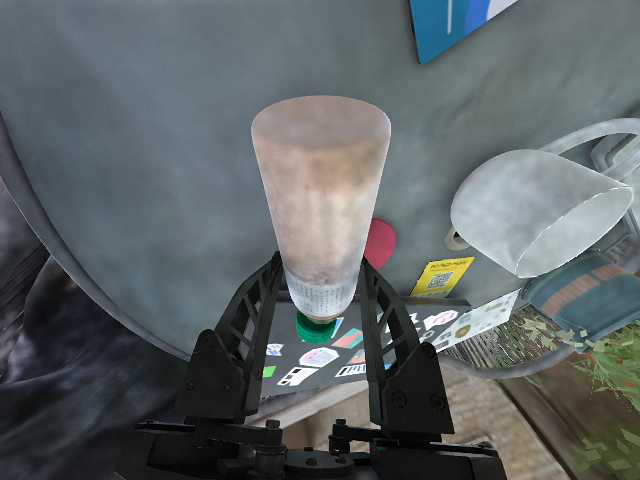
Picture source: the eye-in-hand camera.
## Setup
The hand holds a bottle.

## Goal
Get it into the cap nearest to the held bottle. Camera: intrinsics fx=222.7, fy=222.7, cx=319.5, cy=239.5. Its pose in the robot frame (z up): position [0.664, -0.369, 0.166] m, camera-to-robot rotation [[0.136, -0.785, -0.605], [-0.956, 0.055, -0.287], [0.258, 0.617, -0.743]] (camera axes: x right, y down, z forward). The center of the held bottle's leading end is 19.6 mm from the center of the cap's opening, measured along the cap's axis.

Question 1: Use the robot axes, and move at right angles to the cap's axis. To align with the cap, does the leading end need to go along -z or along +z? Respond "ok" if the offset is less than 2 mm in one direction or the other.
-z

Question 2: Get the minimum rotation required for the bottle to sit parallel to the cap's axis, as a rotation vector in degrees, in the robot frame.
[-1, 17, -11]

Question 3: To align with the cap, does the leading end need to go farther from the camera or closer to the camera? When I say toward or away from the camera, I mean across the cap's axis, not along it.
Farther

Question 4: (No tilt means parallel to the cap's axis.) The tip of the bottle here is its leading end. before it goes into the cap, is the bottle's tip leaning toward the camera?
no

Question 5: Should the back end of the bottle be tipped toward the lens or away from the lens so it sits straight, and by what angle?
Away from the lens, 20°

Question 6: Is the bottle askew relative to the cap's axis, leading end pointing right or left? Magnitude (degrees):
4 degrees right

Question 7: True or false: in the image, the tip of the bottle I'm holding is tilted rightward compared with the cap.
True

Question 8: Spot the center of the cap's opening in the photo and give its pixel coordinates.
(316, 316)

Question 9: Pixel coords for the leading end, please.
(322, 305)

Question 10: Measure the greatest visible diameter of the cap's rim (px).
34

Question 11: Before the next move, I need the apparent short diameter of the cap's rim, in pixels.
27

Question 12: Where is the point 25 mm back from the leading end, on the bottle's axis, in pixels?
(321, 293)

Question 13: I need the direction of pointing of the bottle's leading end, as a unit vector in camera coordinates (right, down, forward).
[0.01, 0.65, 0.76]

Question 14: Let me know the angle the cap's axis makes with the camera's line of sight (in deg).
41

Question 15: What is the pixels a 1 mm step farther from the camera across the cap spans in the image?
0.8

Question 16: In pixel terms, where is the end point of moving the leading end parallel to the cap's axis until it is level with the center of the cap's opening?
(319, 320)

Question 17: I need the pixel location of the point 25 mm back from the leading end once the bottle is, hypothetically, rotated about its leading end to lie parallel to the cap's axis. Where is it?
(325, 285)
